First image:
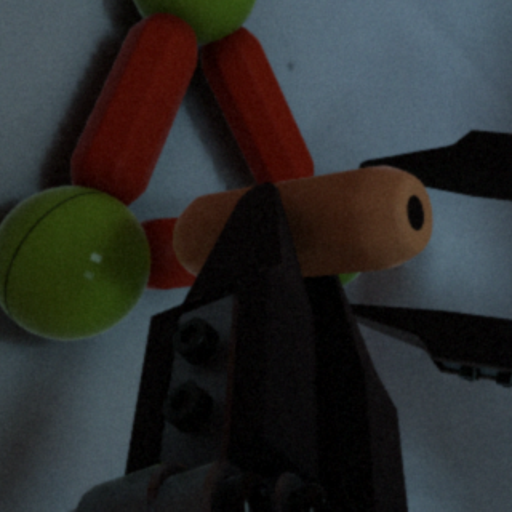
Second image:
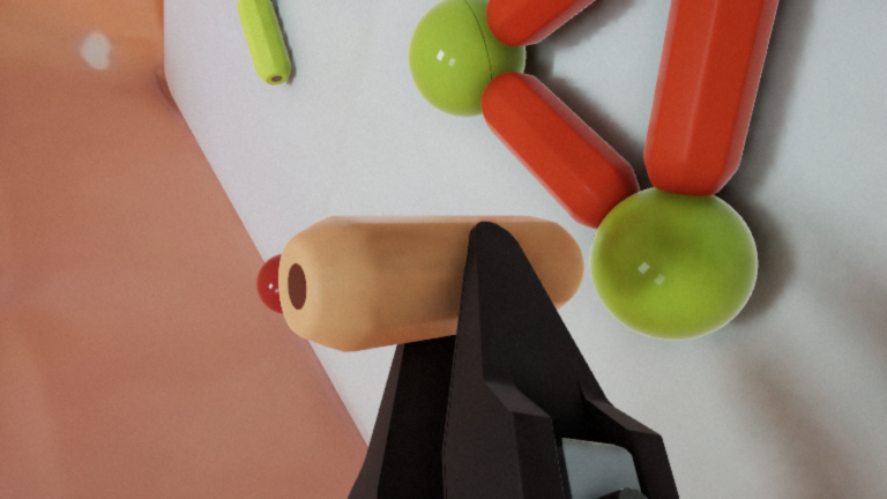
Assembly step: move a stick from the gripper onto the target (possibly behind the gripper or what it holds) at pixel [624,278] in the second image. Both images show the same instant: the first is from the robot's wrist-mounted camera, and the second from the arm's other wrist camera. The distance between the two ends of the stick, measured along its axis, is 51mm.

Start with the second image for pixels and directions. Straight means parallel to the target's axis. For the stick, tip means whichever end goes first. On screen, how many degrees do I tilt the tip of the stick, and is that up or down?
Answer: 7.5°, up
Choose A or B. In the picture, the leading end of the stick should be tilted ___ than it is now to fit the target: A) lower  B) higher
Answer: B
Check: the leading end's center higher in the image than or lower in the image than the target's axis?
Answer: higher
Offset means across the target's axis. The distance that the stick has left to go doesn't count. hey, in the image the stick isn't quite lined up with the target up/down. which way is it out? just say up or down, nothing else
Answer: up
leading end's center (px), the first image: x=193, y=241
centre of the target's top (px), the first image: x=116, y=260
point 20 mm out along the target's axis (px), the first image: x=176, y=258
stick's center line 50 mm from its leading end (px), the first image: x=413, y=213
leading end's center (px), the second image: x=557, y=265
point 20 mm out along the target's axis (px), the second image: x=562, y=300
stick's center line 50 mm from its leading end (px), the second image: x=300, y=286
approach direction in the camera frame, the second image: [0.78, -0.17, 0.60]
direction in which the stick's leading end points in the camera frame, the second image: [0.79, -0.04, 0.61]
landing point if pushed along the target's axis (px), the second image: x=616, y=247
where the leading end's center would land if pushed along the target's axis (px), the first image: x=138, y=244
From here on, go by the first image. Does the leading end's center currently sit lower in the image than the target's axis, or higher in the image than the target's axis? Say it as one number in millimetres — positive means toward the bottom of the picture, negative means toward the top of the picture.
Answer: -3.3
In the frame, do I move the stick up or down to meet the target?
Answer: down
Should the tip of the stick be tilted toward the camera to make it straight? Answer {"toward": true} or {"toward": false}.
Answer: {"toward": false}
